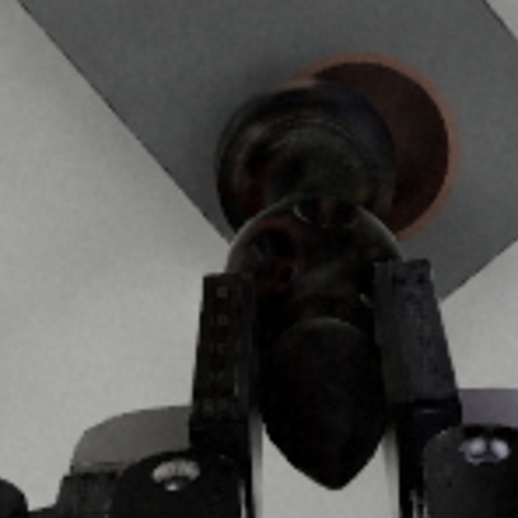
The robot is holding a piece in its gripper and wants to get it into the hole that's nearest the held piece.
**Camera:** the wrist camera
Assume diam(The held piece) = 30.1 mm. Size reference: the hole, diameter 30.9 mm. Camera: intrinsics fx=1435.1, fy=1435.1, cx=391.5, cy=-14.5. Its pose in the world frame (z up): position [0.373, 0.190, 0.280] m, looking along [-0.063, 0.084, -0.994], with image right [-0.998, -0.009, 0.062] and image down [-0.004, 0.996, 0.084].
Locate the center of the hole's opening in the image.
(358, 152)

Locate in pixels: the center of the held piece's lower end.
(305, 162)

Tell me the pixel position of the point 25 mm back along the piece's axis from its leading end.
(308, 227)

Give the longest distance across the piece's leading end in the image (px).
182

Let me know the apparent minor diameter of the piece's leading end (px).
168

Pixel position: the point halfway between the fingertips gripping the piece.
(322, 349)

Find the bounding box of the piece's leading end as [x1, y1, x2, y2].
[214, 76, 396, 245]

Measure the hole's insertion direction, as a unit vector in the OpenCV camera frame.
[-0.06, -0.08, 0.99]

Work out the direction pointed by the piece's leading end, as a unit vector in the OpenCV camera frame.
[-0.07, -0.27, 0.96]

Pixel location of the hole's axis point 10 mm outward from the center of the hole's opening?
(361, 164)

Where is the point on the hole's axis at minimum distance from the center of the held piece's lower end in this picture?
(359, 157)

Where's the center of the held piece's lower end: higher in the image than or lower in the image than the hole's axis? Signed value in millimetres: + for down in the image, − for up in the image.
0.6

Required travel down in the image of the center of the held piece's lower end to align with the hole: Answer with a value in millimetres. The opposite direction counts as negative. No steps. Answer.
-0.6

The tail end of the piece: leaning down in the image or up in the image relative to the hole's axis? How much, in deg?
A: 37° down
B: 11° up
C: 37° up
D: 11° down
D

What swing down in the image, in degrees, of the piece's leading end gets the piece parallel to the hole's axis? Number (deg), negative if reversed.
11

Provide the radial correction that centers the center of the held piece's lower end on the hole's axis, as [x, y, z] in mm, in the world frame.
[-9.0, -0.7, 0.0]

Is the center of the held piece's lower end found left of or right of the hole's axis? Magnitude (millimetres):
9.0 mm left

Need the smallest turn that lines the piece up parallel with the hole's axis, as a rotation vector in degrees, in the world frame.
[11, 1, 0]
